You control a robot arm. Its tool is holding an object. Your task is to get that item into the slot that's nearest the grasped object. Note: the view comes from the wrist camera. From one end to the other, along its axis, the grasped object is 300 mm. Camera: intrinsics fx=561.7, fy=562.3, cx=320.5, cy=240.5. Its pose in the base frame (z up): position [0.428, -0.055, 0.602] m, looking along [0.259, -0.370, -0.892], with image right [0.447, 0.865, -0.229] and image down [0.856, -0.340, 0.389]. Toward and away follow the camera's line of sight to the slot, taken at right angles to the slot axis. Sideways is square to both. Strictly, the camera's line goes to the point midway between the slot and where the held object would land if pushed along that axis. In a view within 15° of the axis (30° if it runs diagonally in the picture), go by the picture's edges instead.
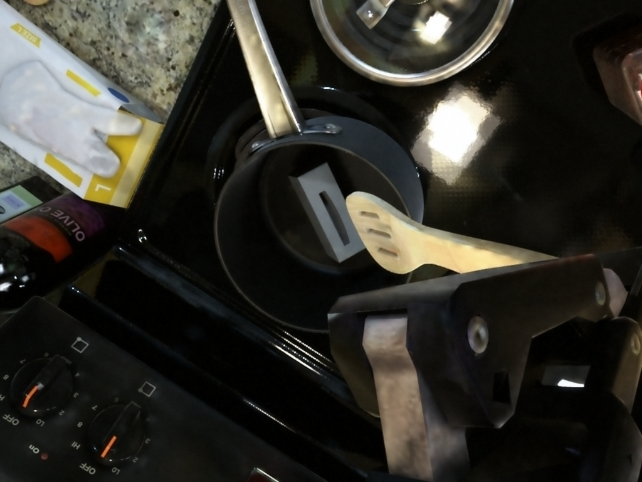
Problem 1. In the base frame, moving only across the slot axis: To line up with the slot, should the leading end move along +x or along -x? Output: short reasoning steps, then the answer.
Move down in the image ≈ 1.3 mm, along [0.64, -0.66, 0.40]
Move farther from the camera ≈ 14.6 mm, along [0.77, 0.54, -0.33]
x: 1.3 × 0.64 + 14.6 × 0.77 = 12.1 mm
So: +x
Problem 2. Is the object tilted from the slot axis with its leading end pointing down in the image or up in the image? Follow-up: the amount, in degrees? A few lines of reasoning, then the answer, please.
Leading end at (357, 225)
50 mm back along its center line: (382, 233)
If it were straight, that would be at (382, 235)
The difference has a component of 1.5 px up in the image
At about 1.56 px/mm, that's 1.5 / 1.56 = 1.0 mm
Its tail end leans asin(1.0 / 50) = 1° that way, so its leading end points down in the image
So: Down, 1°
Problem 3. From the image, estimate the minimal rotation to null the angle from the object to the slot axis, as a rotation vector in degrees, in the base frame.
[0, 1, -1]
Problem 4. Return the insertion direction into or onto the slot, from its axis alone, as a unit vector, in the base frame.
[0.00, -0.52, -0.85]
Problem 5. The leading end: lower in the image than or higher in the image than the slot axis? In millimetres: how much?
Higher, 1.3 mm
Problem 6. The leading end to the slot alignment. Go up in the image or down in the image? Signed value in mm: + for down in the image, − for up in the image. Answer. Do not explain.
1.3
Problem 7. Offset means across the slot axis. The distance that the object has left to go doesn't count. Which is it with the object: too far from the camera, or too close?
Too close to the camera, 14.6 mm.
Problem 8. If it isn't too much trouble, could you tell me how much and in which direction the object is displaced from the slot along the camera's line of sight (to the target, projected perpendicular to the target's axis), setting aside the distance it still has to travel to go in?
14.6 mm toward the camera
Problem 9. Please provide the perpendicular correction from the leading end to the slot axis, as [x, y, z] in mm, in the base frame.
[12.1, 7.1, -4.3]
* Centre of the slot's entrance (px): (335, 217)
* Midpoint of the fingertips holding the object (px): (637, 297)
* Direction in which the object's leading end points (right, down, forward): [-0.25, -0.13, 0.96]
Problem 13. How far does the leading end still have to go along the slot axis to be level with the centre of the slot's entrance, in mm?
Unclear from this far: about 59 to 111 mm. A closer look would settle it.
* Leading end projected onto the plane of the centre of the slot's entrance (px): (322, 210)
